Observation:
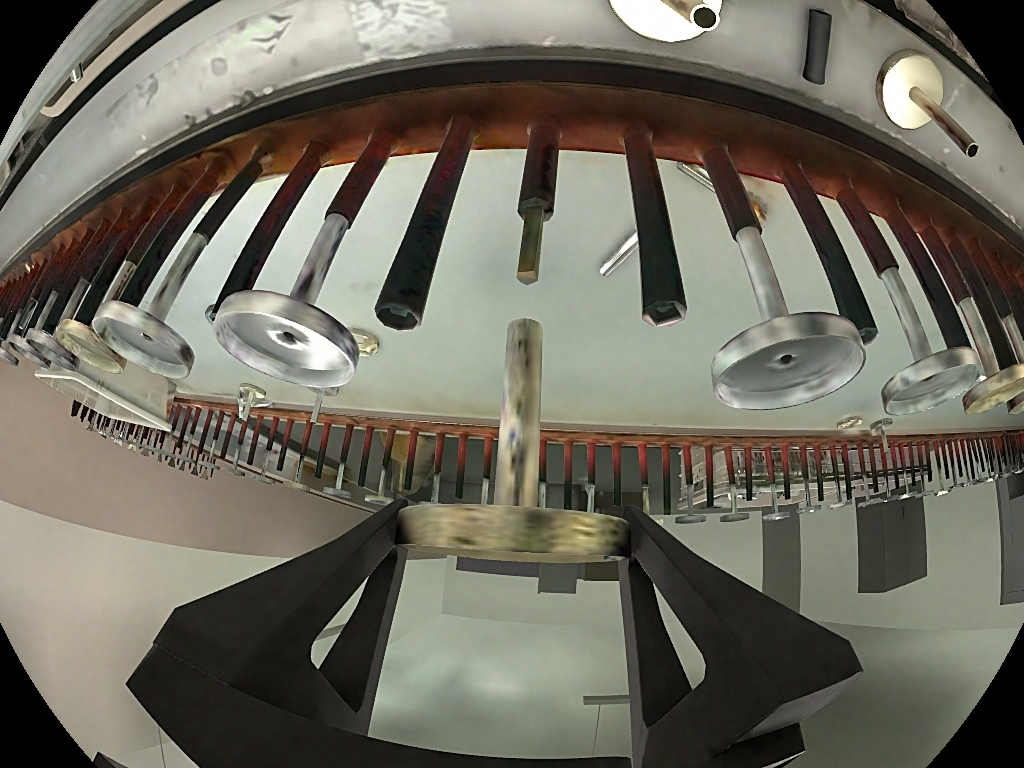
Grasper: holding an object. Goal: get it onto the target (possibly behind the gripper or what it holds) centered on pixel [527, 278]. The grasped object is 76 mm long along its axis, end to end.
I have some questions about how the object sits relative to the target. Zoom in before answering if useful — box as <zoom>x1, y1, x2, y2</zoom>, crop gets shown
<zoom>440, 250, 620, 430</zoom>
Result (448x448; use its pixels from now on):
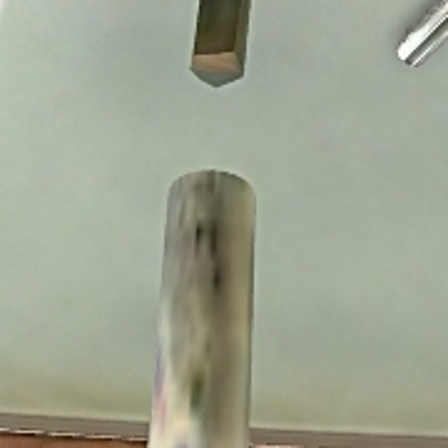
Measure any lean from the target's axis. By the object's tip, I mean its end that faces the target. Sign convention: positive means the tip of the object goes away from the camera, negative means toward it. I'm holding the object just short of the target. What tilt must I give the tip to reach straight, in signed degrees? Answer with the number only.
-4
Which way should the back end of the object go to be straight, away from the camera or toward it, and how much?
Away from the camera, 4 degrees.
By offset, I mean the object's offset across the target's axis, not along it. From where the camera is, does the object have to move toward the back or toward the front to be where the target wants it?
front
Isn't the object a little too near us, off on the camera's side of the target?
No
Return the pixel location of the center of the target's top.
x=217, y=71
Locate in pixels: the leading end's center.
x=211, y=196
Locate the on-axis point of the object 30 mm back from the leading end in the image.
x=201, y=390
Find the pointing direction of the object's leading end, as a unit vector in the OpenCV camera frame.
[0.06, -0.88, 0.47]
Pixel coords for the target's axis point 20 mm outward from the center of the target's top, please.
x=209, y=180
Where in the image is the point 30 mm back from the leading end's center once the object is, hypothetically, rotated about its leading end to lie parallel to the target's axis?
x=196, y=396
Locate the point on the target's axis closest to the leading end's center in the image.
x=208, y=189
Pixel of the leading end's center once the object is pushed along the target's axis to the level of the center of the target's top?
x=220, y=79
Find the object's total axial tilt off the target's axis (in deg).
4°
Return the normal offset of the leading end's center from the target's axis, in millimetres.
1.9 mm
